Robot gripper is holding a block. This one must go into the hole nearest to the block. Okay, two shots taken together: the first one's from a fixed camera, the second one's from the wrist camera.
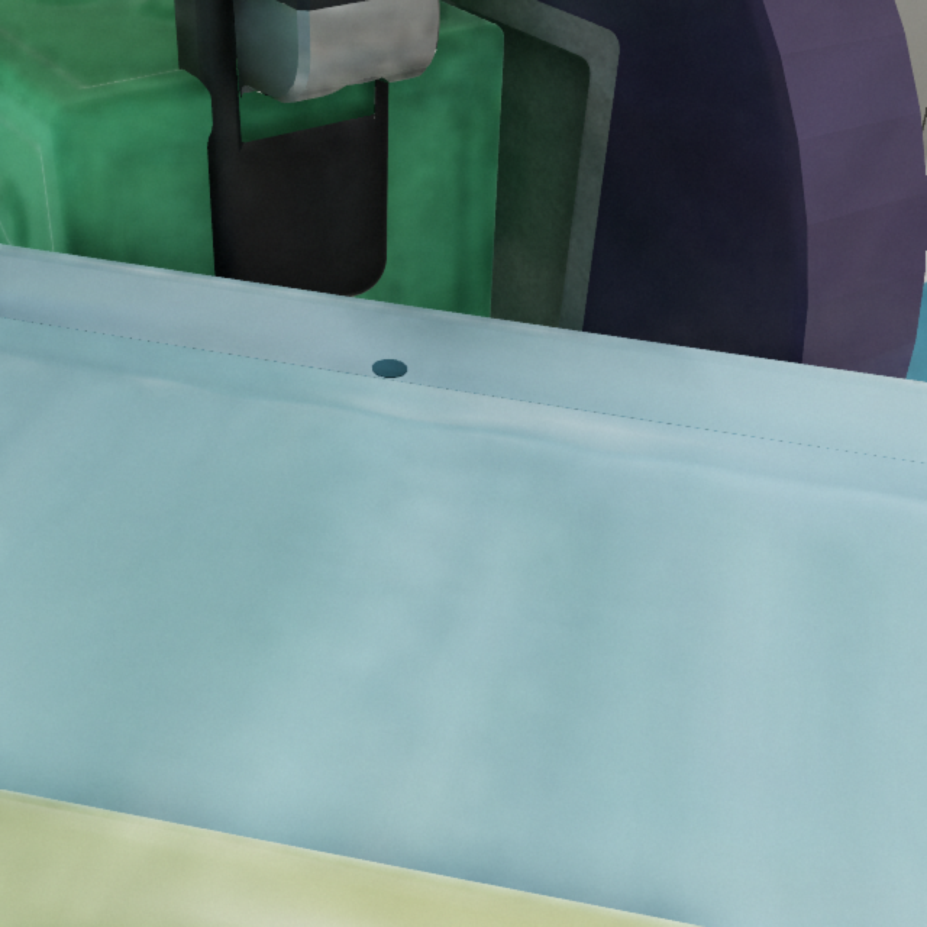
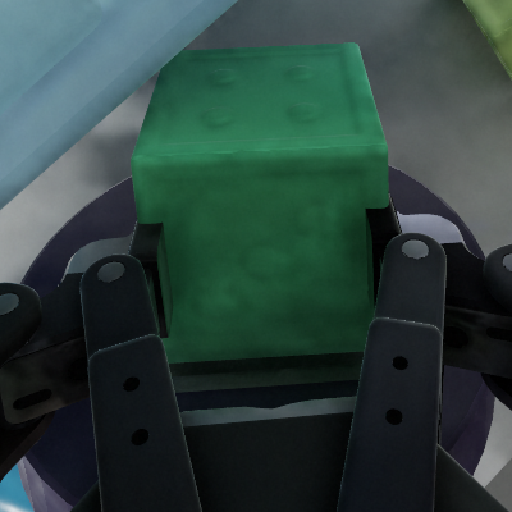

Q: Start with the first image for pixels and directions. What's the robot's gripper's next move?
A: Swing the block's rear end 2° up in the image and 2° toward the camera, pivoting on its leading end. Move the block 6.0 mm down in the image and 3.3 mm toward the camera. Then slide it straight in.
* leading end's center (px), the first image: (375, 172)
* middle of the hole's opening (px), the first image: (426, 208)
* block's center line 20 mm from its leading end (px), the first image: (244, 205)
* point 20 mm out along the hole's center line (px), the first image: (299, 236)
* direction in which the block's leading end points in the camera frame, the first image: [0.80, -0.31, 0.51]
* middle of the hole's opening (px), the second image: (253, 278)
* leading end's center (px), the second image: (273, 275)
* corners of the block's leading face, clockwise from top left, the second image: (182, 214), (361, 205), (391, 353), (154, 368)
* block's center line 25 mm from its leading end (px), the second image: (269, 193)
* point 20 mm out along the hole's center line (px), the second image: (248, 218)
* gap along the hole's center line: 4.6 mm
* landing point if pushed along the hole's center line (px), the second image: (273, 288)
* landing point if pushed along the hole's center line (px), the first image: (403, 167)
